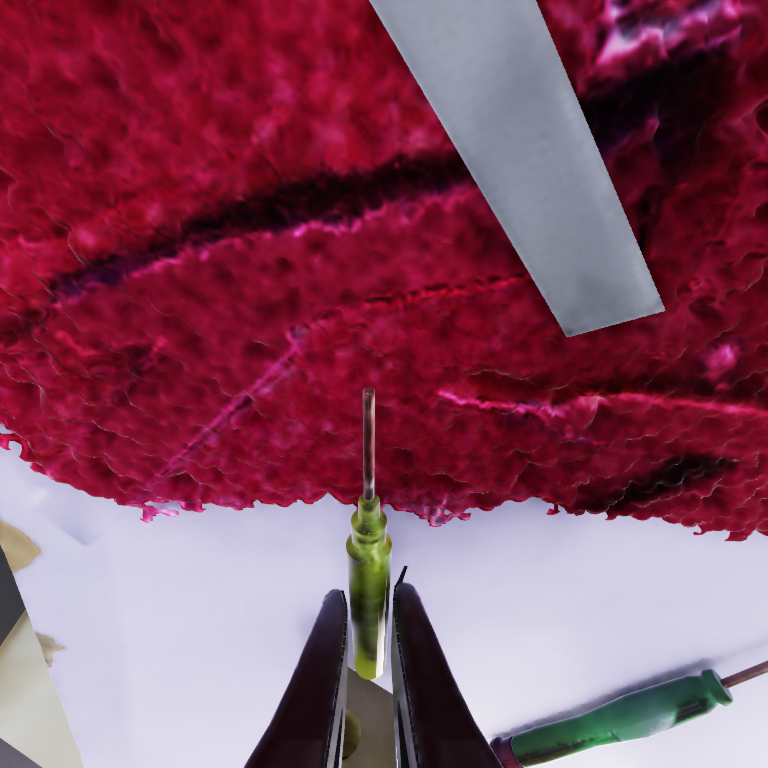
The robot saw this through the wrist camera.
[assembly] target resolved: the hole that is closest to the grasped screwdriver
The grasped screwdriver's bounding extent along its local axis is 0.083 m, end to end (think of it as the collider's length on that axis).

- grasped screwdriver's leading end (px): (370, 663)
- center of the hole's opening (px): (337, 733)
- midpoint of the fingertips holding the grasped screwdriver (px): (370, 604)
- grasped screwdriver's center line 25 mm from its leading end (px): (369, 608)
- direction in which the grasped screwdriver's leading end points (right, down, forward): [-0.01, 0.84, 0.55]
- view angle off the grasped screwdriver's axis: 24 degrees
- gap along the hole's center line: 19 mm
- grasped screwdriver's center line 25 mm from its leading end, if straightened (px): (368, 608)
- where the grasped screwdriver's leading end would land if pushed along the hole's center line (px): (371, 697)

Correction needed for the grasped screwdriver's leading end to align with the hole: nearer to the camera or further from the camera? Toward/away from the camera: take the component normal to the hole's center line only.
nearer

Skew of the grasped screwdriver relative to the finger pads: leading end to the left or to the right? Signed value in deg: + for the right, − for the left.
1
